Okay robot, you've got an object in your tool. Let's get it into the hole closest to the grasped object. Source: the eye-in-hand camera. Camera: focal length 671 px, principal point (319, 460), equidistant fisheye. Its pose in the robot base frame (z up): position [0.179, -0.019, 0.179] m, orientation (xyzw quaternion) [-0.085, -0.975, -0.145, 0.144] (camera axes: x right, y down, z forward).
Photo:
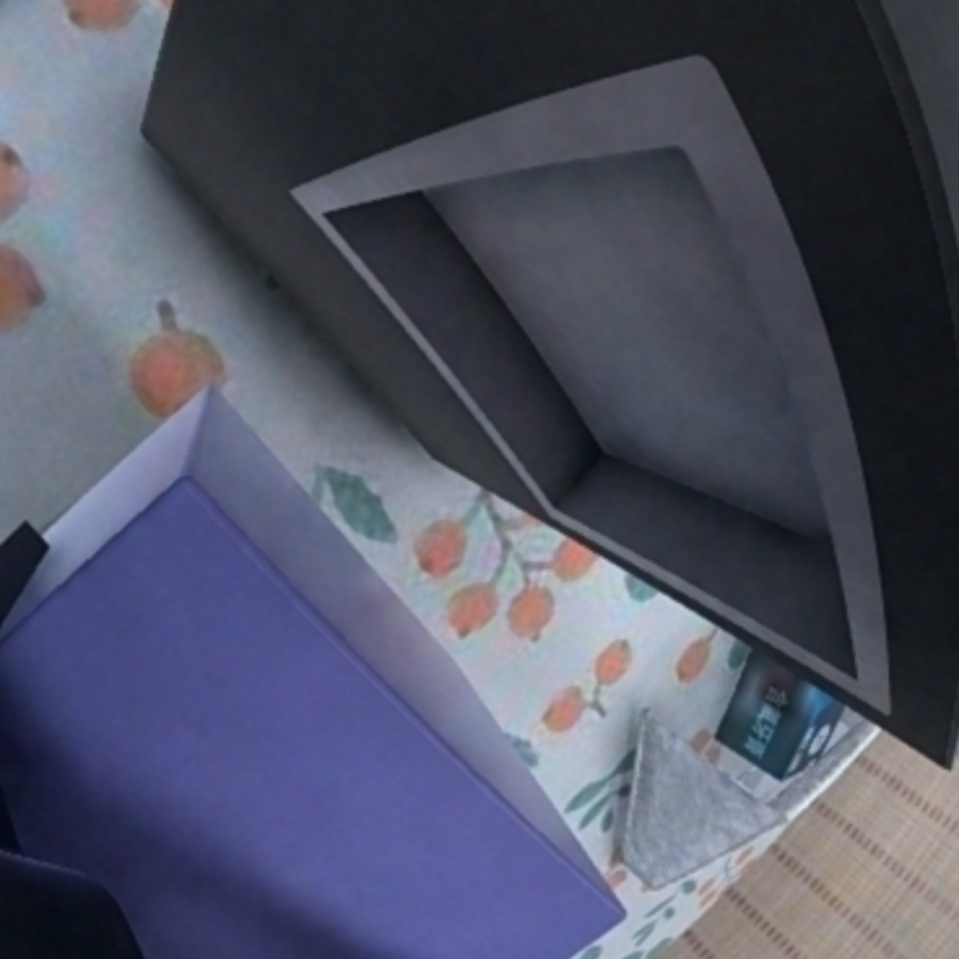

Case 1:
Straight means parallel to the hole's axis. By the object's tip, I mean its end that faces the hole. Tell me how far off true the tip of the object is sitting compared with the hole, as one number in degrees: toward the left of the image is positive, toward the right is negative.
-5°

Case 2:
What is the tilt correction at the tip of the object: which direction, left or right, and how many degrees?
Left, 5°

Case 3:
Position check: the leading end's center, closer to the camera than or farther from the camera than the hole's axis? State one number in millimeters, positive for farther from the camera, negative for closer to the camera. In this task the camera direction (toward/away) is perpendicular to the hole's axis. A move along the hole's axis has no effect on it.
1

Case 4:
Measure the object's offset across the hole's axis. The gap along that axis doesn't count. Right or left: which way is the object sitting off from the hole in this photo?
left

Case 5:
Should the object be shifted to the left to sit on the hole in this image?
No

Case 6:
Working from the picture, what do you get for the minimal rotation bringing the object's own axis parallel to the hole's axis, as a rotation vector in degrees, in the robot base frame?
[3, -4, 3]

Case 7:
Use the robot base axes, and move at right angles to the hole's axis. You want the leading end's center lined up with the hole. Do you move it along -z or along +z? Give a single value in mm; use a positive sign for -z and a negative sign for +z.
-2

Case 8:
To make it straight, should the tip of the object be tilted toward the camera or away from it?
The tip should be tilted 2° away from the camera.

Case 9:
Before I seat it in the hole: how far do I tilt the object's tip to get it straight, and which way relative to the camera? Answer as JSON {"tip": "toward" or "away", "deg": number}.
{"tip": "away", "deg": 2}

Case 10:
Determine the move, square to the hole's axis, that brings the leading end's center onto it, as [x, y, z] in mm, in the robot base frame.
[-0.2, 0.3, 2.0]

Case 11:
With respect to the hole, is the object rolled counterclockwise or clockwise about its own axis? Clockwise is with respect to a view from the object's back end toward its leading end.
counterclockwise

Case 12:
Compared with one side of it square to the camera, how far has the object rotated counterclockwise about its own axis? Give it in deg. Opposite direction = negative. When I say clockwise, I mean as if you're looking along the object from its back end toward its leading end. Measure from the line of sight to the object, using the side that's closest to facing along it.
-27
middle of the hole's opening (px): (588, 420)
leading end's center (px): (390, 613)
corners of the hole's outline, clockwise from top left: (321, 213), (678, 137), (858, 681), (553, 508)
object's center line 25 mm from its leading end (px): (246, 725)
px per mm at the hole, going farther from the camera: 2.6
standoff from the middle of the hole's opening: 37 mm
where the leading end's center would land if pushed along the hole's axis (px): (577, 415)
